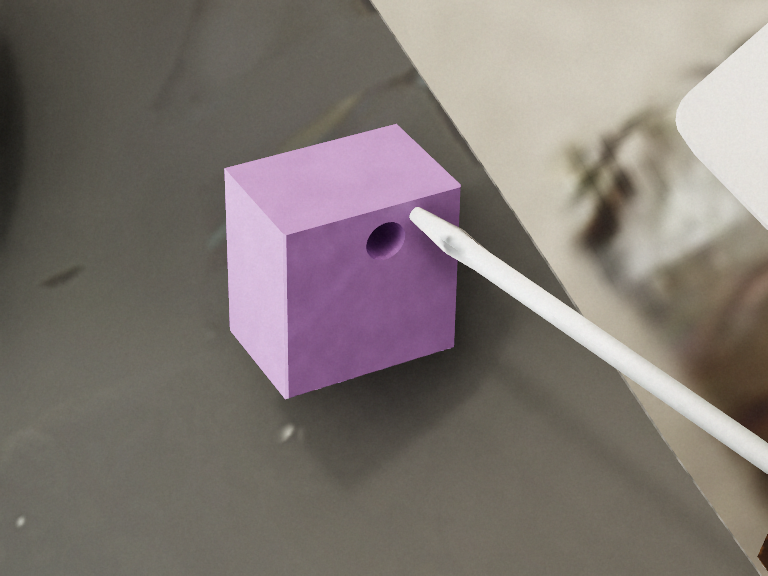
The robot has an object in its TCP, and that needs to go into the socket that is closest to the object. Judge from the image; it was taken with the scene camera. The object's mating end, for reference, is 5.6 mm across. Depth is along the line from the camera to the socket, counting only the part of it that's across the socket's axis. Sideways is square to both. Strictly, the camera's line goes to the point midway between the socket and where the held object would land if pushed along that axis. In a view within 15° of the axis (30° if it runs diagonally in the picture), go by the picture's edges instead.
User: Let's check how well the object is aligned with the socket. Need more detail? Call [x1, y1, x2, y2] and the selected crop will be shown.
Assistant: [330, 100, 540, 310]
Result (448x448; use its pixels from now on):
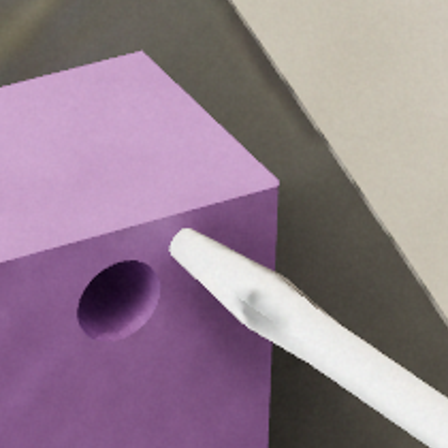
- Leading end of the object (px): (181, 242)
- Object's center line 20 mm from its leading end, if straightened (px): (290, 350)
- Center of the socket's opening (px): (119, 301)
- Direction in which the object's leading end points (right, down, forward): [-0.67, -0.49, 0.57]
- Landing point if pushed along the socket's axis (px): (175, 236)
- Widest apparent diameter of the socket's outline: 94 px
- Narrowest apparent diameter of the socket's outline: 68 px
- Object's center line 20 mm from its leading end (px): (332, 346)
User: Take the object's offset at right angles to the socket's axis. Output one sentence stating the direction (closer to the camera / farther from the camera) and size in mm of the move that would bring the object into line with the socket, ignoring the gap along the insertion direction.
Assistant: Move it 1 mm farther from the camera.
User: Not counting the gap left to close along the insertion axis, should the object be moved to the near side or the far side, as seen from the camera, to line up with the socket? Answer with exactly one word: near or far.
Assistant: far
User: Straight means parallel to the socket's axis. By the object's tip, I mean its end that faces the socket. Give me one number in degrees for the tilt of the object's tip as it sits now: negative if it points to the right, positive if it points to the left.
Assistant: +9°
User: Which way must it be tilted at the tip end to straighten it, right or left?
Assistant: right
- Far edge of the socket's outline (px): (143, 325)
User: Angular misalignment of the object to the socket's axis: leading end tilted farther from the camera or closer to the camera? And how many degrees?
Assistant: 12° closer
